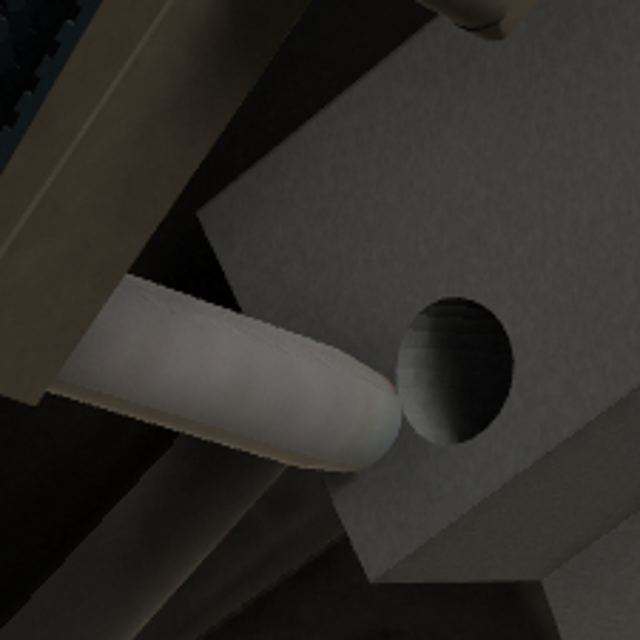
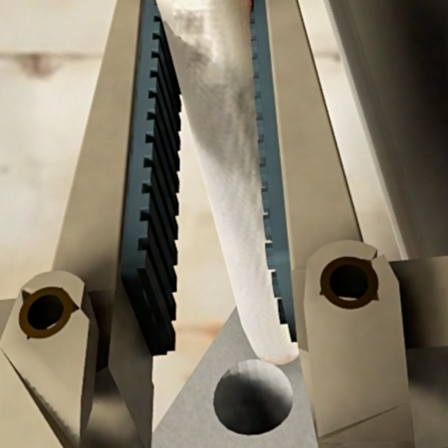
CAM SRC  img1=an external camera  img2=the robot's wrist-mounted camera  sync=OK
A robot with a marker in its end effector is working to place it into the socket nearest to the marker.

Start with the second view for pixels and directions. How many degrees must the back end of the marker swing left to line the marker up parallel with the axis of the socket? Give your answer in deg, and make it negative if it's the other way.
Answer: -2
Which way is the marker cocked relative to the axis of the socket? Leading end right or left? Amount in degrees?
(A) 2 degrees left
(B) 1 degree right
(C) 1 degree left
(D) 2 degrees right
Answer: D
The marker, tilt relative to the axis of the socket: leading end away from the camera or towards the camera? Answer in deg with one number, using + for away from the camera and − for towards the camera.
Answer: 9
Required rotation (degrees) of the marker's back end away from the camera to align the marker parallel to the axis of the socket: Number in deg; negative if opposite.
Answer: 9
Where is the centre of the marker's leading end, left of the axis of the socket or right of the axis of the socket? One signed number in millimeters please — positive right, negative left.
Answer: 8
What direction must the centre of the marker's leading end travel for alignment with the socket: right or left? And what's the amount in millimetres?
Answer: 8 mm left
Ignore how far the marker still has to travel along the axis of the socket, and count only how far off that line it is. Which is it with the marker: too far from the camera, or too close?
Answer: Too far from the camera, 10 mm.
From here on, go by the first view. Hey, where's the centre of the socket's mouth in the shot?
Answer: [454, 372]
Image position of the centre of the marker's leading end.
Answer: [362, 423]
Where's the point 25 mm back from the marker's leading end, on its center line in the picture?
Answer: [255, 390]
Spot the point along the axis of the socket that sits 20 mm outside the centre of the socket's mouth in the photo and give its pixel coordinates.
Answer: [357, 367]
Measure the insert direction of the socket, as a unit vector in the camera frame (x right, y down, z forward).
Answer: [0.54, 0.02, 0.84]
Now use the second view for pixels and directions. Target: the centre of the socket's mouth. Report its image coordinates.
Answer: [252, 395]
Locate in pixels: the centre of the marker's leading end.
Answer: [278, 339]
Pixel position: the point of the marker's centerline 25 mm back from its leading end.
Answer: [263, 273]
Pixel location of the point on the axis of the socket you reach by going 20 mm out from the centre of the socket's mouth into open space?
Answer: [240, 330]
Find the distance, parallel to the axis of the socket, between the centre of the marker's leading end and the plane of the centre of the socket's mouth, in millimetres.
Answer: 4 mm
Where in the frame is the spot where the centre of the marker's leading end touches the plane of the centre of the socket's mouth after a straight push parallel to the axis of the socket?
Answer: [280, 351]
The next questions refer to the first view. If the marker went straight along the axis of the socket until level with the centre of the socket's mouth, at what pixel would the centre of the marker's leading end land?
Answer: [380, 423]
